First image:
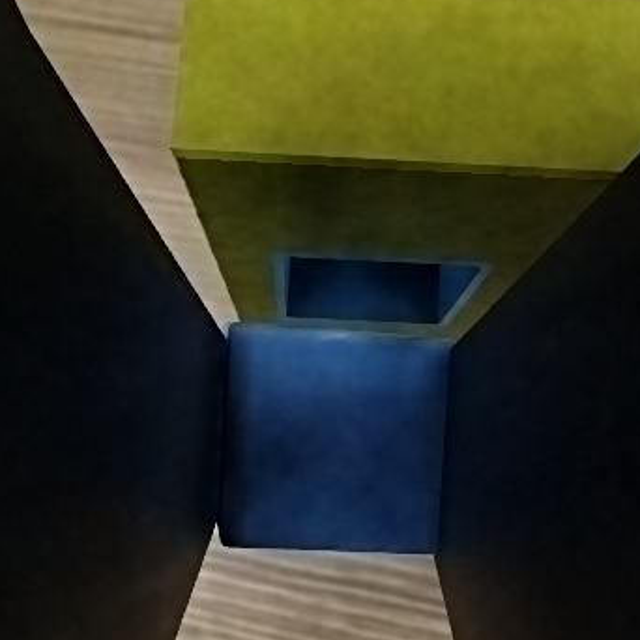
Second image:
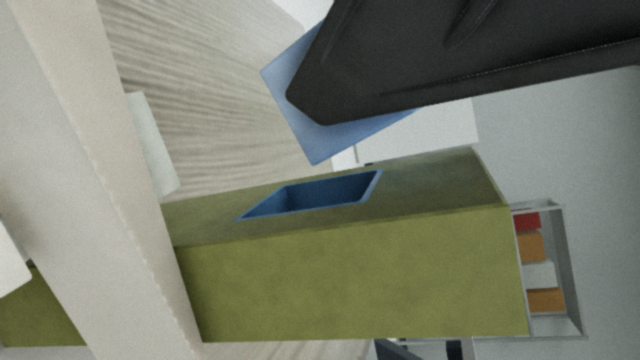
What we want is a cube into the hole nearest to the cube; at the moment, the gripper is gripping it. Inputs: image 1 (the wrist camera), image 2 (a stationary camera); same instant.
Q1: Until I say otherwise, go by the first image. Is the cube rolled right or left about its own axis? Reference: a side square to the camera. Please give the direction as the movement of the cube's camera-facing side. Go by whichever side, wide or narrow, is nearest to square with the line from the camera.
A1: right

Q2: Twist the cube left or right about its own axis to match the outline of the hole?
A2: left

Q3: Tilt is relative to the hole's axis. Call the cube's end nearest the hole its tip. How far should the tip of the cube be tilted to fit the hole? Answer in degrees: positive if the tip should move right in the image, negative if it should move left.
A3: -2.0°

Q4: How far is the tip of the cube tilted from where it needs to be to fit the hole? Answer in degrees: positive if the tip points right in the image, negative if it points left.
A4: +2.0°

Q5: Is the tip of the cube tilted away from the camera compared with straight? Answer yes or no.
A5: no

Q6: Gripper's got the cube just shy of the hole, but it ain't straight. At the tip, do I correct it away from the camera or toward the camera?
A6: Away

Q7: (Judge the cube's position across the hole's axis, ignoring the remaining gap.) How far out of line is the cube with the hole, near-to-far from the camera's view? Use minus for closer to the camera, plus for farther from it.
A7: -19.3 mm
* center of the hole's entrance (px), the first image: (371, 295)
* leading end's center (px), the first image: (326, 328)
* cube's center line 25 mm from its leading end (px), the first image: (314, 497)
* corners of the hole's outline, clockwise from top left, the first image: (278, 255), (482, 266), (441, 324), (286, 316)
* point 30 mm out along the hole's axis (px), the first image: (364, 464)
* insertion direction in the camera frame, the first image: [0.05, -0.98, 0.18]
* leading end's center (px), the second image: (377, 131)
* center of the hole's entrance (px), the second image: (314, 192)
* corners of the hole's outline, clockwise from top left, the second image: (237, 219), (284, 186), (379, 169), (359, 201)
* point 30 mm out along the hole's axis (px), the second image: (287, 83)
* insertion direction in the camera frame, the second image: [0.24, 0.95, 0.18]
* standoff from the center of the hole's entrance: 12.0 mm
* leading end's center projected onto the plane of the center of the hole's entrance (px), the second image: (386, 173)
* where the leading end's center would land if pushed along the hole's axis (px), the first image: (330, 250)
